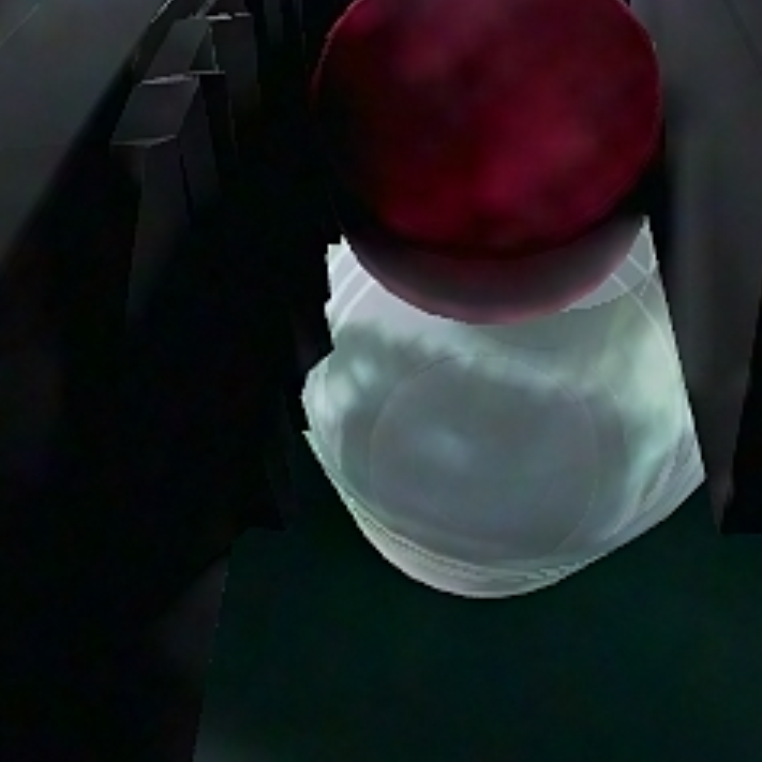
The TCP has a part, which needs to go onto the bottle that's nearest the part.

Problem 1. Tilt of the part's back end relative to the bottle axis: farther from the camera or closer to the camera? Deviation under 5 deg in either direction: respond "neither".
neither

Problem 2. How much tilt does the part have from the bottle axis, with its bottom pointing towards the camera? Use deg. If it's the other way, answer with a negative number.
0

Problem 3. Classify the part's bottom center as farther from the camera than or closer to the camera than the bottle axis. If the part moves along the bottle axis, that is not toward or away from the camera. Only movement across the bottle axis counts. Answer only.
Closer

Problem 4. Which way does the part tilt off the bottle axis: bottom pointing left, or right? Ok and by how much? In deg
Right, 4 deg

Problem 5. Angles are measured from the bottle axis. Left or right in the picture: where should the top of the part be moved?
Right
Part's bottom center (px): (490, 178)
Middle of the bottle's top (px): (553, 191)
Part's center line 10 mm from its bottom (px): (488, 114)
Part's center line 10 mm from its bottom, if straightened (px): (498, 116)
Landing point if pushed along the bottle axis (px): (486, 215)
